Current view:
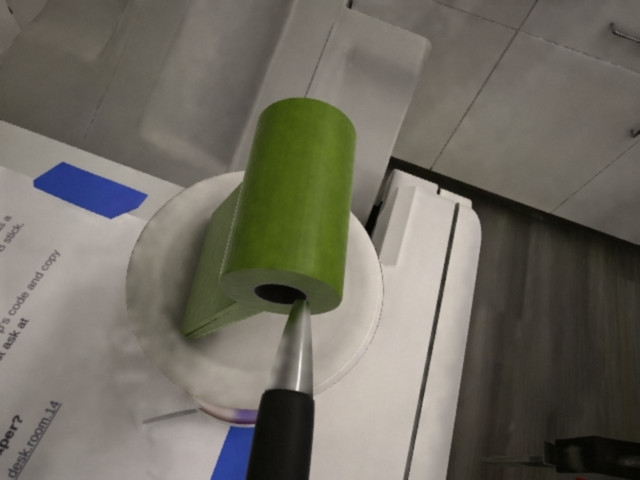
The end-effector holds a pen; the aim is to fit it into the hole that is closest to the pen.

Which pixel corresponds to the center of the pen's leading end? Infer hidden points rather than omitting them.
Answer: (301, 302)
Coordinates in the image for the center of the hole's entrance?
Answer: (280, 294)
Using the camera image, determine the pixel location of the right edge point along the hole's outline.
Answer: (306, 298)
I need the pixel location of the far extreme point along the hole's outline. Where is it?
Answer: (279, 303)
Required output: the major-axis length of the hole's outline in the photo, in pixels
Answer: 53
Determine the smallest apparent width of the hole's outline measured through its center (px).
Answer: 19
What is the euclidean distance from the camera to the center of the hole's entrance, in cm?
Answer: 9.5 cm
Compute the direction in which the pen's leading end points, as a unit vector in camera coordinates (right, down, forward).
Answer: [0.10, -0.83, 0.54]
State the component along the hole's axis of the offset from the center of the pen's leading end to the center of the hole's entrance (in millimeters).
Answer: 2.8
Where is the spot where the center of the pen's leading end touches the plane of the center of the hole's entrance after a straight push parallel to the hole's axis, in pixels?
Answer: (303, 290)
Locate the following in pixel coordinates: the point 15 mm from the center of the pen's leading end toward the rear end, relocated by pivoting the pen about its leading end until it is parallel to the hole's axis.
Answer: (291, 375)
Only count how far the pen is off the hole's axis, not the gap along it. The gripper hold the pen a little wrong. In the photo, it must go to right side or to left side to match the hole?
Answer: Left side
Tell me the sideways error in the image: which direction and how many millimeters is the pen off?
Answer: Right, 4.9 mm
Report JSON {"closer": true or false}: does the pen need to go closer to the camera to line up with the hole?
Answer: {"closer": false}
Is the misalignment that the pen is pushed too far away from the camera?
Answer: No
